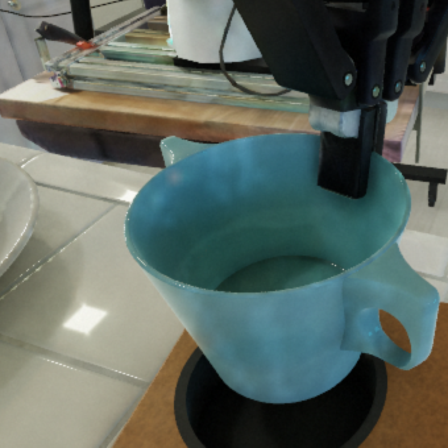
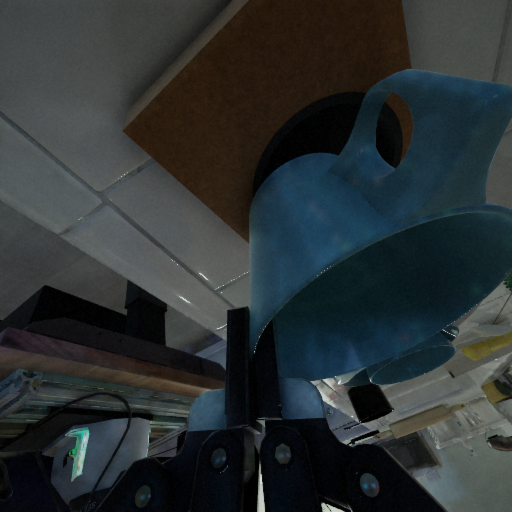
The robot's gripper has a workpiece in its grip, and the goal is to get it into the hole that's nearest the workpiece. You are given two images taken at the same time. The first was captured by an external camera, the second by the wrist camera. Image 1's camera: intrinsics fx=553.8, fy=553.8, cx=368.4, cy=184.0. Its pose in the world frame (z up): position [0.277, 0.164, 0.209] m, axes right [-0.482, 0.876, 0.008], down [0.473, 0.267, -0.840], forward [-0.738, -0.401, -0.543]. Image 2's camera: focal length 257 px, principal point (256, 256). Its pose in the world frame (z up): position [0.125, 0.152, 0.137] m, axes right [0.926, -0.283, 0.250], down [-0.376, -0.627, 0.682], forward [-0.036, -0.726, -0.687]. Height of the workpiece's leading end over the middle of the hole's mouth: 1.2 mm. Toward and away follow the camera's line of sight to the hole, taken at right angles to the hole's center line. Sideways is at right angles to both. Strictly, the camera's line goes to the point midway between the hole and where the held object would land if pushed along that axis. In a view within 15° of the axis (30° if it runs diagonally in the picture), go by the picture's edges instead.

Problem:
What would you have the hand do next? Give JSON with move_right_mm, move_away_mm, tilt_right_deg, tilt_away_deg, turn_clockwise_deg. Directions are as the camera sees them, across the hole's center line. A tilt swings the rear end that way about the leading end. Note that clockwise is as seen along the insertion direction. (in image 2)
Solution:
{"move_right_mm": 17.7, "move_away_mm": -1.4, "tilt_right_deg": 0, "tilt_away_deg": -1, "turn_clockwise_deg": 0}
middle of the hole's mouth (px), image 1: (283, 379)
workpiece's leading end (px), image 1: (289, 341)
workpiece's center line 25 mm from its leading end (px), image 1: (284, 297)
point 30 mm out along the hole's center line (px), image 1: (276, 325)
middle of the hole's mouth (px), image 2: (328, 182)
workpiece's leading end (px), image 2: (303, 207)
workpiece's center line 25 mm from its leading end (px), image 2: (323, 236)
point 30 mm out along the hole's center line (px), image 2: (358, 215)
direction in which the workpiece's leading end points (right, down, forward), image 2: [-0.26, -0.69, 0.68]
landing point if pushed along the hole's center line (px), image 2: (302, 206)
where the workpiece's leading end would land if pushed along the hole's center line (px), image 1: (289, 343)

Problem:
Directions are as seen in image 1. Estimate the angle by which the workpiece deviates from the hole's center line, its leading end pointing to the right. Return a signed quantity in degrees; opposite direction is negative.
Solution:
+1

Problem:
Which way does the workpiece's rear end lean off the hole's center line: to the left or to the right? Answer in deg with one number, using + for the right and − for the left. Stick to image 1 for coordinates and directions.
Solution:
-1
